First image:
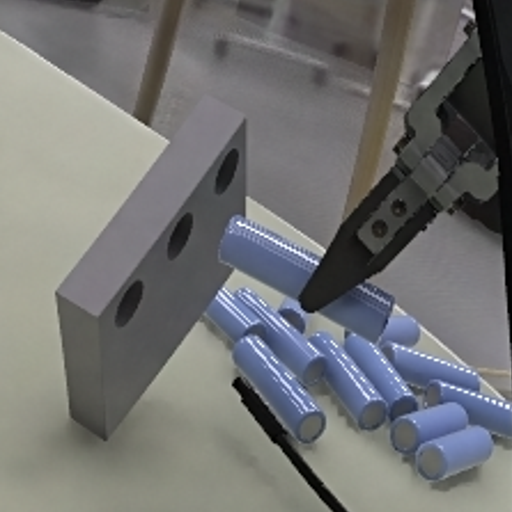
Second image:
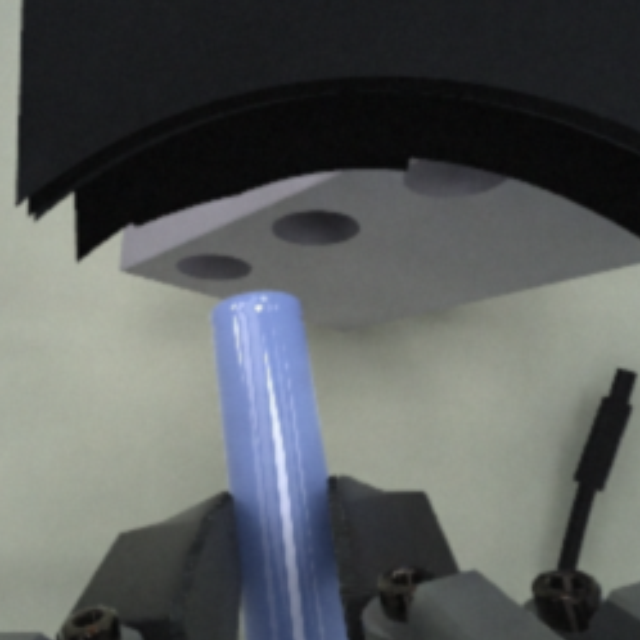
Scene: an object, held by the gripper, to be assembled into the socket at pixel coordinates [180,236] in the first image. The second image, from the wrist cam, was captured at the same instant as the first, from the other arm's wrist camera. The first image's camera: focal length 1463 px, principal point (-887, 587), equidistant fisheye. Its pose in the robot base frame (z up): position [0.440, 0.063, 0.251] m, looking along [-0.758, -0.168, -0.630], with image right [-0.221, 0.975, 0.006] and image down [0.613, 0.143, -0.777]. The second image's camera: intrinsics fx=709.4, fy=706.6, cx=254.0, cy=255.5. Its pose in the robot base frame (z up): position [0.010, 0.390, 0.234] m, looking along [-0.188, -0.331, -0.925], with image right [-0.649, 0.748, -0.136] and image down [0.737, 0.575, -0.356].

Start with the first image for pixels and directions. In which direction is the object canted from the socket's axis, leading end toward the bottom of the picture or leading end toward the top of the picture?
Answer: Down
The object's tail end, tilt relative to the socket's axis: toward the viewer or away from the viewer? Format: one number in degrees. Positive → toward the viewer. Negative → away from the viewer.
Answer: -8
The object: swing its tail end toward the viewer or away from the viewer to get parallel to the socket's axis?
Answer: Toward
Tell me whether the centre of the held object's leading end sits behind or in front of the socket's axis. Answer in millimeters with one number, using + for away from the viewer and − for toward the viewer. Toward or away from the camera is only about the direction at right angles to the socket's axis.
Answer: -14
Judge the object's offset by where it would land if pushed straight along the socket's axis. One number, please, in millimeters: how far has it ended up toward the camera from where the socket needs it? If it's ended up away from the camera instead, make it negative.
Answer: +14 mm
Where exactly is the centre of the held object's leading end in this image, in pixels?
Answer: (226, 236)
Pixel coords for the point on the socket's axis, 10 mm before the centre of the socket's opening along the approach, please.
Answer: (202, 249)
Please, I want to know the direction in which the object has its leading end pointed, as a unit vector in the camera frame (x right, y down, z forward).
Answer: [-0.58, -0.50, 0.64]
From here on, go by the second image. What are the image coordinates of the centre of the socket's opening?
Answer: (315, 229)
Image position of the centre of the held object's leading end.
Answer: (254, 305)
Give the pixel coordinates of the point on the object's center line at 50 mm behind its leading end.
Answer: (292, 584)
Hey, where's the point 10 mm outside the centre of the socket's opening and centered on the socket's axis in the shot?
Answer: (315, 271)
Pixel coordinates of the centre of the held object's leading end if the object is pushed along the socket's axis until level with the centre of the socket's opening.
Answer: (257, 207)
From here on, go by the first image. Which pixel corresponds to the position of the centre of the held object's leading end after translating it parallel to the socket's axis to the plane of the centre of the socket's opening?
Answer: (178, 209)
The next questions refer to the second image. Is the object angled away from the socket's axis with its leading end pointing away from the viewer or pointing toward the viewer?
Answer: Away
